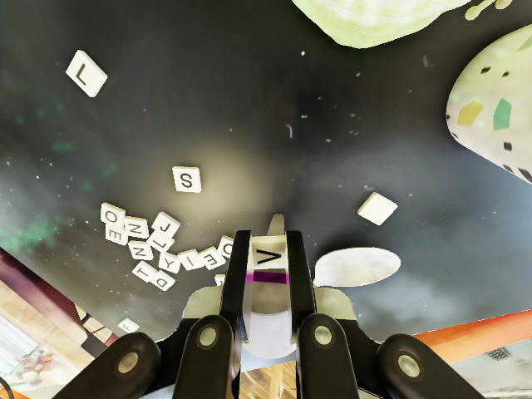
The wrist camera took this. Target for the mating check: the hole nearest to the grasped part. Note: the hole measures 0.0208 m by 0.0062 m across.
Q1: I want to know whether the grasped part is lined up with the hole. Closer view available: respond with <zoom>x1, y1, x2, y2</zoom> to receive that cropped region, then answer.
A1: <zoom>220, 210, 320, 310</zoom>
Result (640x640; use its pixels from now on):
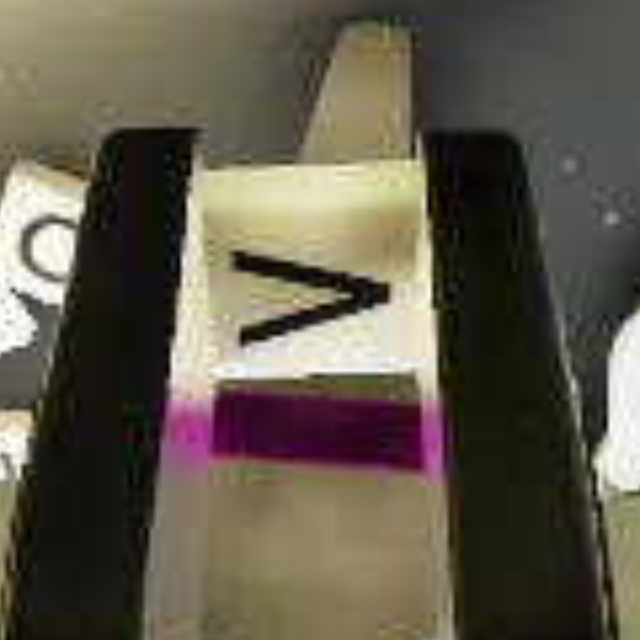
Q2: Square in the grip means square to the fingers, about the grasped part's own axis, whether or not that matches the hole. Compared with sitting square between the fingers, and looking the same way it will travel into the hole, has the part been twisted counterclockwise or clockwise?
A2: counterclockwise
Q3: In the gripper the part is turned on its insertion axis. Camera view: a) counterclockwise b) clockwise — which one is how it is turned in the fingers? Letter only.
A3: a
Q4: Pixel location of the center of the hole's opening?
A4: (309, 429)
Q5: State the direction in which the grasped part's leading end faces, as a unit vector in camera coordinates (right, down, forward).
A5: [0.03, 0.82, 0.57]
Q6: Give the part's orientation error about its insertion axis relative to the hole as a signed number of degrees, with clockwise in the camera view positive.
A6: -9°
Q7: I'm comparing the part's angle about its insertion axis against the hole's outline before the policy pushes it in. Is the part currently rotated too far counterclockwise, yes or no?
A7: Yes.
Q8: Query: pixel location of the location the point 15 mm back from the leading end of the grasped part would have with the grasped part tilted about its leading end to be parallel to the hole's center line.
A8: (307, 198)
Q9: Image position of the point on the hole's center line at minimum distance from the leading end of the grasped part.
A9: (306, 361)
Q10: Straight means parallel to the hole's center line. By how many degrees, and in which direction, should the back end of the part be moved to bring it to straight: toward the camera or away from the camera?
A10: 8°, away from the camera
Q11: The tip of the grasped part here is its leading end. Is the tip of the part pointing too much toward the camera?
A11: No
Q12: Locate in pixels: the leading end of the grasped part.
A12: (314, 356)
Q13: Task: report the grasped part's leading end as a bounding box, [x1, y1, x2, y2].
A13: [191, 329, 438, 384]
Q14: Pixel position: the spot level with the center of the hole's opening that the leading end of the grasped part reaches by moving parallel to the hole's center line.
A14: (316, 424)
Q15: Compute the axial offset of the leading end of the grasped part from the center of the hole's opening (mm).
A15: 7 mm
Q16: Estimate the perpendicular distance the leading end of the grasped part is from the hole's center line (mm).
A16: 1 mm
